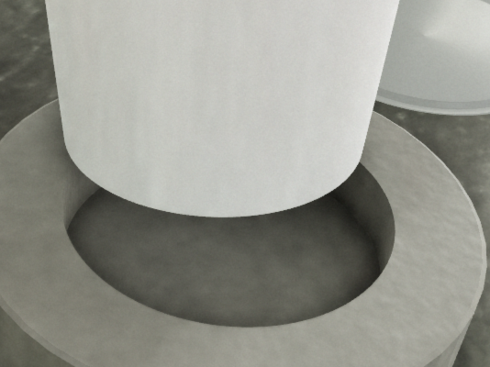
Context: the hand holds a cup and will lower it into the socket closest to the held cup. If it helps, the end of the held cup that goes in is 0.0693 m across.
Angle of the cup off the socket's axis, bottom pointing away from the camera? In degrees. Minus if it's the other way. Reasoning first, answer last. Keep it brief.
If it were straight, the cup would be seen about 55° from end-on
It's seen about 60° from end-on
Its top leans 60 - 55 = 5° away from the camera, so its bottom points towards the camera
Final answer: -5
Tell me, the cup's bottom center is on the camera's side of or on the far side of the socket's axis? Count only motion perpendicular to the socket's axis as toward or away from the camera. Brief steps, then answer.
Bottom at (213, 134), socket at (229, 204)
Gap along the axis ≈ 3.9 mm
Pushed straight in, it lands at (211, 148)
Its miss has a component of 54.0 px away from the camera
Scale that way ≈ 2.75 px/mm
Offset = 54.0 / 2.75 = 19.6 mm
Final answer: far side
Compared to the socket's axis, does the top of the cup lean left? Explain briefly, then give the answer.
Bottom at (213, 134)
20 mm back along its center line: (217, 53)
If it were straight, that would be at (221, 57)
The difference has a component of 5.2 px left
At about 4.66 px/mm, that's 5.2 / 4.66 = 1.1 mm
Its top leans asin(1.1 / 20) = 3° that way, so its bottom points right
Final answer: yes
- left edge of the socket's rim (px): (64, 184)
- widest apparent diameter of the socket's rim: 335 px
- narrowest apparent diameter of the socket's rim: 213 px
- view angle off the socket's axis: 51°
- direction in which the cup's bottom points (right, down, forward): [-0.02, 0.79, 0.61]
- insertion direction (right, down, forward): [-0.07, 0.73, 0.68]
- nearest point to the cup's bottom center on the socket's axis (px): (230, 190)
